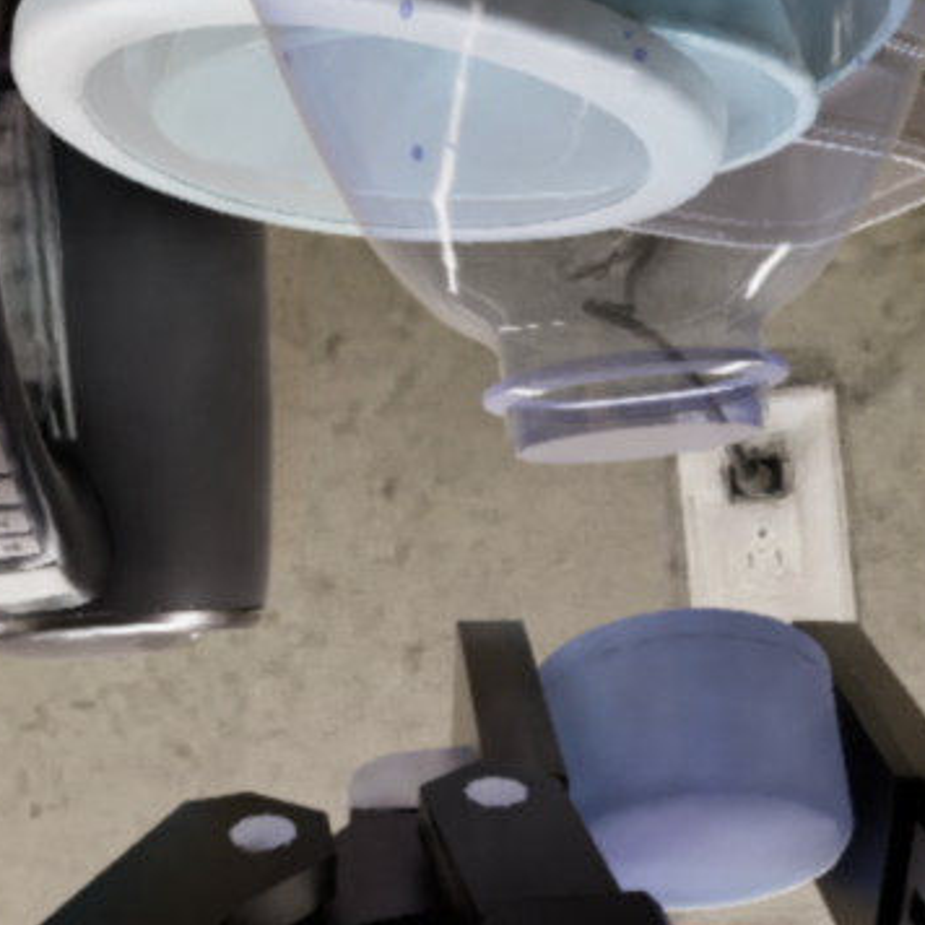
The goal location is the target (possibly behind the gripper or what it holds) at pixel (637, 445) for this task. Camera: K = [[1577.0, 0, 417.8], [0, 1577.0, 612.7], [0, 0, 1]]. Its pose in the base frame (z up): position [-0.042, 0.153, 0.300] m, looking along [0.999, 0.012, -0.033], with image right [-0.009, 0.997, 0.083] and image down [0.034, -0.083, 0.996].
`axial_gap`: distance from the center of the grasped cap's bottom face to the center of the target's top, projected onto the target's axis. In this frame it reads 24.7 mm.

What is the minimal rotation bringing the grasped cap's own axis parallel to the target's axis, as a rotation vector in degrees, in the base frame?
[-3, 30, 0]
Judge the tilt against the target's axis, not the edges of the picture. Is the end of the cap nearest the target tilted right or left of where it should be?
left
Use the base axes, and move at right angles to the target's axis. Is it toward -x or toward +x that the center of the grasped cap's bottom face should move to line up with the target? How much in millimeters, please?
0.4 mm -x
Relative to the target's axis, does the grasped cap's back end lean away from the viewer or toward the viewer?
Toward
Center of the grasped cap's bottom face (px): (676, 686)
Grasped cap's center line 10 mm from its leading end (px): (687, 775)
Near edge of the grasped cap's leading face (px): (667, 608)
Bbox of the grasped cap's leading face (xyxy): [527, 606, 828, 754]
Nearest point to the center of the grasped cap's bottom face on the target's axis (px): (659, 688)
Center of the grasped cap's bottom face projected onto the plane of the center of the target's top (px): (655, 444)
